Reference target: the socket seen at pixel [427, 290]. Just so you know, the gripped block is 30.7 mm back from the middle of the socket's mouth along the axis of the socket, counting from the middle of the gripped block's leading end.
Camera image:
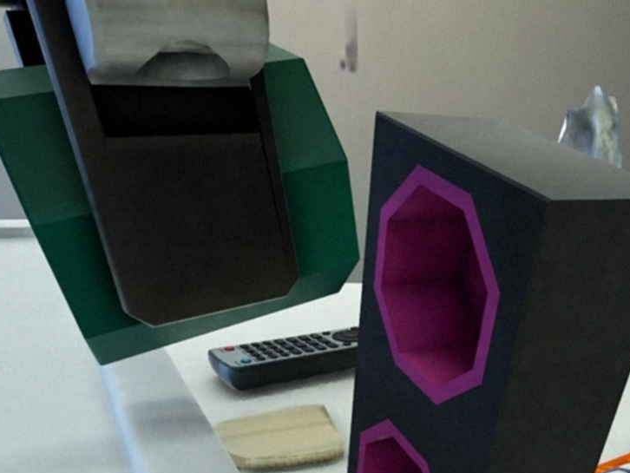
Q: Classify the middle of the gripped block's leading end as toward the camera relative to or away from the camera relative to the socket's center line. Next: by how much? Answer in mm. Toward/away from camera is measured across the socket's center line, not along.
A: toward, 14.1 mm
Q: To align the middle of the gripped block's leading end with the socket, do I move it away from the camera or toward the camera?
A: away
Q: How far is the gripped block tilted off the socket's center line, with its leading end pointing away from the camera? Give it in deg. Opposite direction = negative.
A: -4
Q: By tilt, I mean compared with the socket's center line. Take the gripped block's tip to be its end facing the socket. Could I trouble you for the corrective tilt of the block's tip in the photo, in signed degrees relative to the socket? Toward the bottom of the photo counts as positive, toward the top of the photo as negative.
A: +11°
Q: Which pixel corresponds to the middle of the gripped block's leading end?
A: (305, 173)
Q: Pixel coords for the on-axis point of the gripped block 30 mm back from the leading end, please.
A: (113, 216)
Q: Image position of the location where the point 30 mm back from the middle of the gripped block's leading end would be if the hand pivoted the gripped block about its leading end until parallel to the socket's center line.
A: (101, 171)
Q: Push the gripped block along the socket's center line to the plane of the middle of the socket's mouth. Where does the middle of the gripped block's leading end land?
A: (458, 175)
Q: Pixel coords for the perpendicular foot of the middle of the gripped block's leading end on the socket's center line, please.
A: (292, 304)
